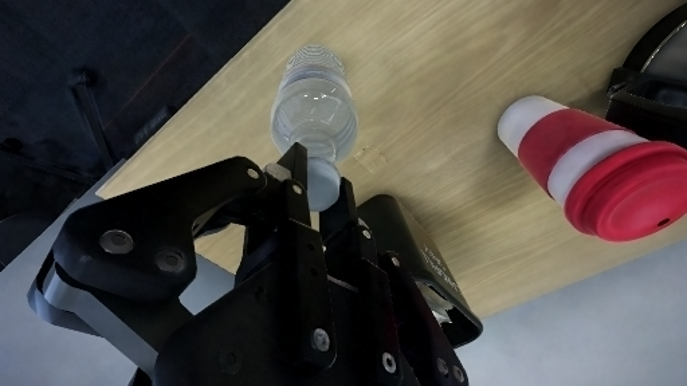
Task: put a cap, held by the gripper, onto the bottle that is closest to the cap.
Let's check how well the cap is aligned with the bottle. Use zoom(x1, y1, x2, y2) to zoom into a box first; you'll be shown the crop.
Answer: zoom(250, 70, 390, 210)
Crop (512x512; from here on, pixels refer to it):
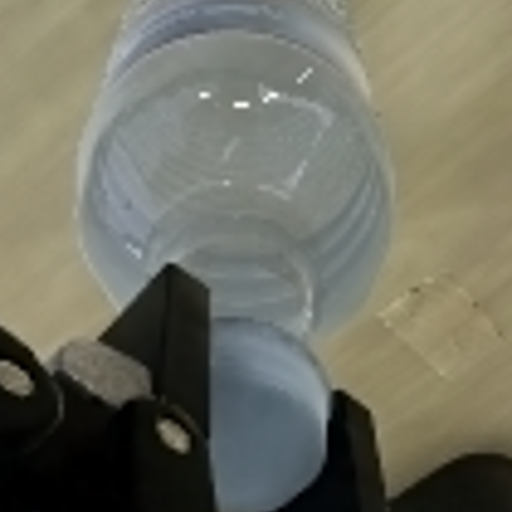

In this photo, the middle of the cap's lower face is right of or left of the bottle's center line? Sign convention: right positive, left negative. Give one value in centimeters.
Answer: 0.0

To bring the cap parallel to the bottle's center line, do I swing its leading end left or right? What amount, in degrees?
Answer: 2 degrees left

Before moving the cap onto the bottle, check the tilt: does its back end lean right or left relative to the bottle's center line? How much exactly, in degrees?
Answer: 2 degrees left
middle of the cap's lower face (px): (234, 398)
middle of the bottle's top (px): (235, 310)
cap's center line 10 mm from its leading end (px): (231, 442)
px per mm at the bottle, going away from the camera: 5.2
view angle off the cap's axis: 38 degrees
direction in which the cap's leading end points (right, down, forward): [-0.03, -0.65, 0.76]
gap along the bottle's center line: 2.6 cm
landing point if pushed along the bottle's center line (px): (235, 311)
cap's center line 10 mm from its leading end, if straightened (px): (233, 438)
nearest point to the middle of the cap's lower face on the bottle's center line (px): (233, 397)
